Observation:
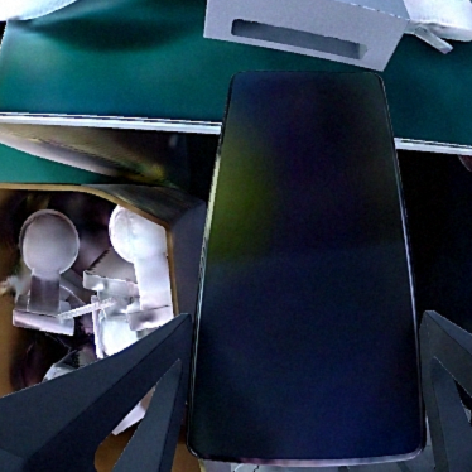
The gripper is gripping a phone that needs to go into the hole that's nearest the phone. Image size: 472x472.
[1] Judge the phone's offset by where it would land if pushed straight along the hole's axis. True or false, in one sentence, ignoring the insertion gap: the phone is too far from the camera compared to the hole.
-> True, it is too far from the camera.
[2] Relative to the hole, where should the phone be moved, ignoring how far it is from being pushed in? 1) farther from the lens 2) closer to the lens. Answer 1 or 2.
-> 2
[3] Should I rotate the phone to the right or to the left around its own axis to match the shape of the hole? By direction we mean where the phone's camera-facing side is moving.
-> Right
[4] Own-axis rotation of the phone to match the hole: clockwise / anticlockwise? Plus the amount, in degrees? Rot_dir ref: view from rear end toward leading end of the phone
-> Clockwise, 14°
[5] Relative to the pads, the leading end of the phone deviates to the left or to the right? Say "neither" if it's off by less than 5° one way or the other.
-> neither
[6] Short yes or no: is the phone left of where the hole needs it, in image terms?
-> No
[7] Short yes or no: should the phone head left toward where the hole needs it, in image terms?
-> Yes
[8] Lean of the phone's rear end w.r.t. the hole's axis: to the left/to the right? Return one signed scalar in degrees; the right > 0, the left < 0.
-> 0
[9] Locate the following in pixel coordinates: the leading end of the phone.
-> (306, 76)
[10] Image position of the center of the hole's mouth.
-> (300, 38)
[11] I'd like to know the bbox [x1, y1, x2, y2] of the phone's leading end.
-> [235, 69, 377, 85]
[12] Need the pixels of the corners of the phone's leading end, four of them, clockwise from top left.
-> (235, 69), (377, 71), (374, 85), (237, 83)
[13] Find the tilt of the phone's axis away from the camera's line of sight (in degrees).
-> 42°
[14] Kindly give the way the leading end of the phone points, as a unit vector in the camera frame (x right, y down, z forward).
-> [0.01, -0.83, 0.56]
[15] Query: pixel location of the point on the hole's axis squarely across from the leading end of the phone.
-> (300, 72)
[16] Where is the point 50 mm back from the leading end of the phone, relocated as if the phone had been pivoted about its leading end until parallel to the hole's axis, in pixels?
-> (307, 163)
